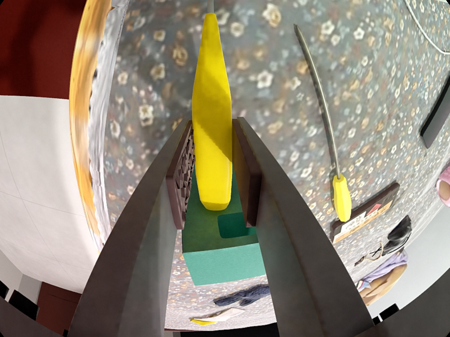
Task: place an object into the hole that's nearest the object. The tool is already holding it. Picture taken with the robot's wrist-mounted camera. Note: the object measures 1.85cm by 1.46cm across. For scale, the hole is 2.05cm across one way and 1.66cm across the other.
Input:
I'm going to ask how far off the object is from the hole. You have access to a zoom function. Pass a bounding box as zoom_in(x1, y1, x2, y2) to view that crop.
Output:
zoom_in(90, 100, 270, 280)
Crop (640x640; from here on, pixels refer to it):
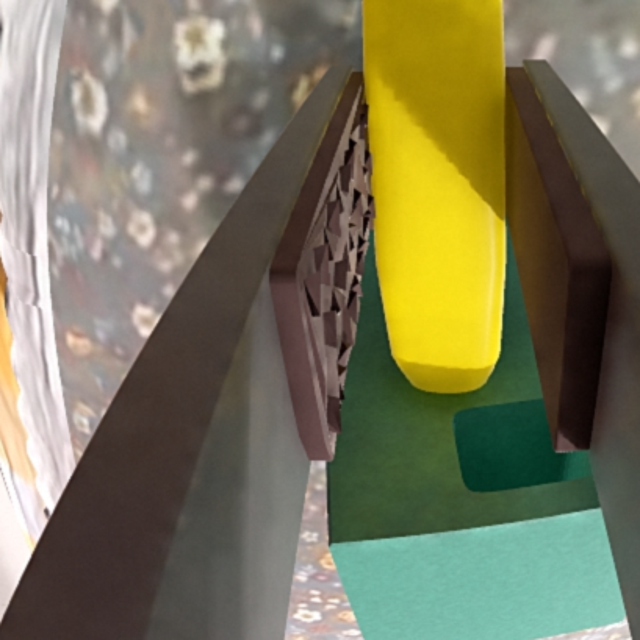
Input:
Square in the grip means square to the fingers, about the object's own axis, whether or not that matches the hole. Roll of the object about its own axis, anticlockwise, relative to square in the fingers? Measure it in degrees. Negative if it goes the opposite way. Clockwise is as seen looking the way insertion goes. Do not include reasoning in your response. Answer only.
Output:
-5
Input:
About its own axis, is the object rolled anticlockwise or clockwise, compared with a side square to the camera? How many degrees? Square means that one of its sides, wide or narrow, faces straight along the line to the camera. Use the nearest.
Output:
5° clockwise
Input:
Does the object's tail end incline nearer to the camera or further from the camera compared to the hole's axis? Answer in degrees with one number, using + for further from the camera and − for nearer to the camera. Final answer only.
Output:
10
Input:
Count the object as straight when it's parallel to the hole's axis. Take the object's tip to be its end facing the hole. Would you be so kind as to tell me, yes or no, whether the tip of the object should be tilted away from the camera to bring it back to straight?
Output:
Yes
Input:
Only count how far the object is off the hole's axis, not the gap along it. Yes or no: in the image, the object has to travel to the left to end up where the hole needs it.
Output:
No
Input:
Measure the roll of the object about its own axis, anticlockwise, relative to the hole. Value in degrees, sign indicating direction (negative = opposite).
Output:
-11
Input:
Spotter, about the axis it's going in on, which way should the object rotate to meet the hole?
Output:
Counterclockwise
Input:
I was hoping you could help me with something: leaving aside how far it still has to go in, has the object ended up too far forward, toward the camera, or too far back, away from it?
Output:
back
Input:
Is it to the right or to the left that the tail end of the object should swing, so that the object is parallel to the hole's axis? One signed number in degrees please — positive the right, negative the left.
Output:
1
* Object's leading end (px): [448, 374]
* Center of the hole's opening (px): [522, 442]
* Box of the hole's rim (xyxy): [449, 393, 601, 495]
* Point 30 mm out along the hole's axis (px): [534, 295]
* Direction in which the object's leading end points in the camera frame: [0.01, 0.89, 0.45]
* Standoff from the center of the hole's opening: 1.7 mm
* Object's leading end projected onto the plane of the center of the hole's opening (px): [448, 381]
